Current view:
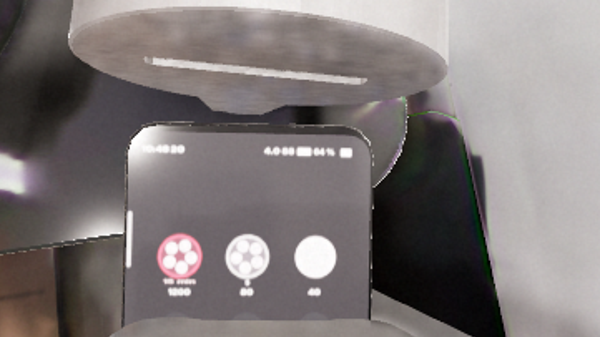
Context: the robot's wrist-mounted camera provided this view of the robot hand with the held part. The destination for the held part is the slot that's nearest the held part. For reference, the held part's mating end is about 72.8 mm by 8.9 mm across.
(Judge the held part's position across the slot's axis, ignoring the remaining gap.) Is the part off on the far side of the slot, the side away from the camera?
No
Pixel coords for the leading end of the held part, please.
[252, 123]
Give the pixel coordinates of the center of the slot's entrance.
[256, 71]
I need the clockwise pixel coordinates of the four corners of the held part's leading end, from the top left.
[141, 120], [361, 125], [354, 125], [144, 120]
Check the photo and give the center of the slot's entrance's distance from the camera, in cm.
19.5 cm
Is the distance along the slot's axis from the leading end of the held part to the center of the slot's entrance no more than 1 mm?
No
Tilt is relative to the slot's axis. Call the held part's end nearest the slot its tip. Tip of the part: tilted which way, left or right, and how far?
3° to the left
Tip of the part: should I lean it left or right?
Right.
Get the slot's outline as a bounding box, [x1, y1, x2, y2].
[144, 57, 366, 84]
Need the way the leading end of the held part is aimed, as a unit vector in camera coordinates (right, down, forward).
[0.02, -1.00, 0.04]
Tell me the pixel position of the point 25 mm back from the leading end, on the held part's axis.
[250, 207]
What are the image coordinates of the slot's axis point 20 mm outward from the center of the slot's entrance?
[251, 131]
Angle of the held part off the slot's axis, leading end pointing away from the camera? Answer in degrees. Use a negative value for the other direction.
-8
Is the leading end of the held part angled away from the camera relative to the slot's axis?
No
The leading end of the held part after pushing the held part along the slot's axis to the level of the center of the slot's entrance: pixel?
[257, 58]
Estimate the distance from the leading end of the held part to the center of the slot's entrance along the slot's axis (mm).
19.9 mm
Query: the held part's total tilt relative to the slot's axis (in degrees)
9°
